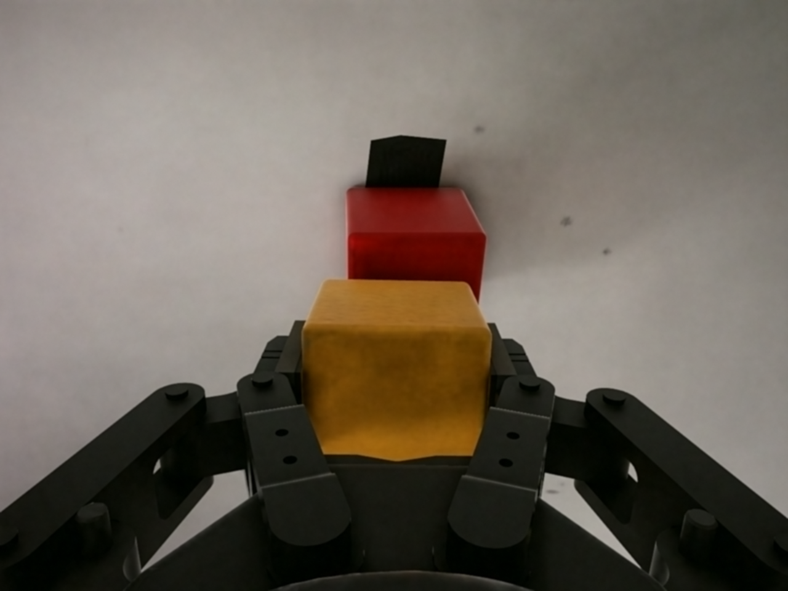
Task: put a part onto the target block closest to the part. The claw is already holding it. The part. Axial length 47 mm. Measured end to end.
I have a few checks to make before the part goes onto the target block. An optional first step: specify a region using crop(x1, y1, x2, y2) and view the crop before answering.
crop(200, 171, 620, 591)
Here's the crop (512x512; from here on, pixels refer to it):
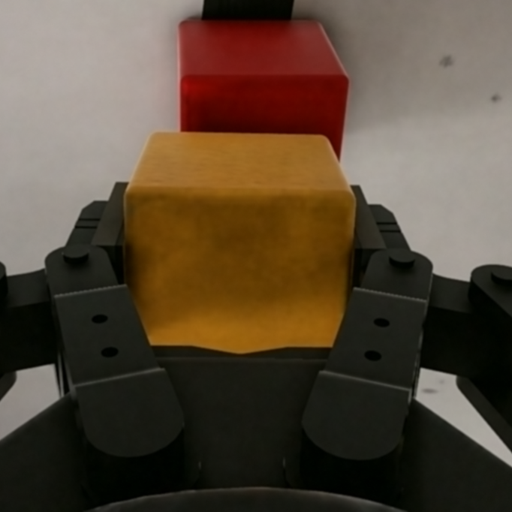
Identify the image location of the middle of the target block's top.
(262, 154)
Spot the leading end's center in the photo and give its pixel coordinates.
(236, 215)
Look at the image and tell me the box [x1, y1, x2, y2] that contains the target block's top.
[180, 78, 350, 223]
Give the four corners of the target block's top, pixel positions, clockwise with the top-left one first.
(180, 79), (350, 78), (333, 220), (181, 223)
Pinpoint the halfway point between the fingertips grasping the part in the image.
(237, 225)
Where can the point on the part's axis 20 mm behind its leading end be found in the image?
(237, 245)
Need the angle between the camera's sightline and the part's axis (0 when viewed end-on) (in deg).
21.4
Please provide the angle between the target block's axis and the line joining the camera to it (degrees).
30.9
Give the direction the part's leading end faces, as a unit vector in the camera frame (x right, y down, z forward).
[0.00, -0.28, 0.96]
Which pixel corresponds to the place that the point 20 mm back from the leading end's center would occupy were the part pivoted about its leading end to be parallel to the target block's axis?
(243, 262)
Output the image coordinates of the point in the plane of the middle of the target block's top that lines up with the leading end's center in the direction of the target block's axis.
(231, 181)
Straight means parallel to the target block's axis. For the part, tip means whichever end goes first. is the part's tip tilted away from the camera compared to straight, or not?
yes
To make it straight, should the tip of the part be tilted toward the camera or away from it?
The tip should be tilted 14.0° toward the camera.
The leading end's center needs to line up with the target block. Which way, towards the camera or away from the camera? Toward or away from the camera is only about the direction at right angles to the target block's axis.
towards
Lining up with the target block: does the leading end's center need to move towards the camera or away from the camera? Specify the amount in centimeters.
0.72 cm towards
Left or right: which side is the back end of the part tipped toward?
Left
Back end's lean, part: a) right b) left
b
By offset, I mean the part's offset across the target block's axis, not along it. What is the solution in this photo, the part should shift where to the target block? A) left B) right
B
